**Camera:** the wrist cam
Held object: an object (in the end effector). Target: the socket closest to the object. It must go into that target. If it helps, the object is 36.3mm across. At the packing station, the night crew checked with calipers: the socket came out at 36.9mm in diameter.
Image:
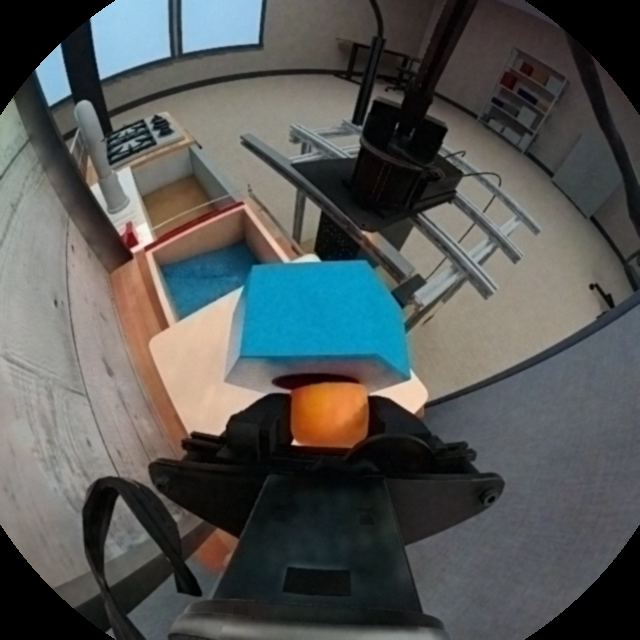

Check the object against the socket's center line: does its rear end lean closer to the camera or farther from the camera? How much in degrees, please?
0.5° farther

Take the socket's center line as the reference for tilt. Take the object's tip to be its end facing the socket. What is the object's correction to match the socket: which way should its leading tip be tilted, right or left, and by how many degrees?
Right, 3.3 degrees

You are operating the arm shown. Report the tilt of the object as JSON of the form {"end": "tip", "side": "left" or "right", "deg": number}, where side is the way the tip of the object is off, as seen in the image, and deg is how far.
{"end": "tip", "side": "left", "deg": 3.3}

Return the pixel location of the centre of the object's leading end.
(327,388)

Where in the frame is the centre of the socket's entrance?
(315,384)

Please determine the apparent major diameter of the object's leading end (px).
73

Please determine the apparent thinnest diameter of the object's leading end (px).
14

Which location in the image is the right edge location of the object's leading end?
(363,385)

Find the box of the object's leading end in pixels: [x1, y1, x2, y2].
[291, 379, 364, 394]

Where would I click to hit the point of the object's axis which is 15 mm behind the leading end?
(330,419)

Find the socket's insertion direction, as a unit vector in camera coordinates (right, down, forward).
[0.00, -0.89, 0.45]

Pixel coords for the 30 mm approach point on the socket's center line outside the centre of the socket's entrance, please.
(315,448)

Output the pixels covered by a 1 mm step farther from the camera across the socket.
0.5

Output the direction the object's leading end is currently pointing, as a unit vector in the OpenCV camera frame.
[-0.06, -0.89, 0.44]

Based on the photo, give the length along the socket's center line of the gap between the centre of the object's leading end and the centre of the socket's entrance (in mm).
2

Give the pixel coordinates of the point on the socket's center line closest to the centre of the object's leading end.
(315,387)

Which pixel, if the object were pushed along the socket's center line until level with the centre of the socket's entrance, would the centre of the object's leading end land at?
(327,384)
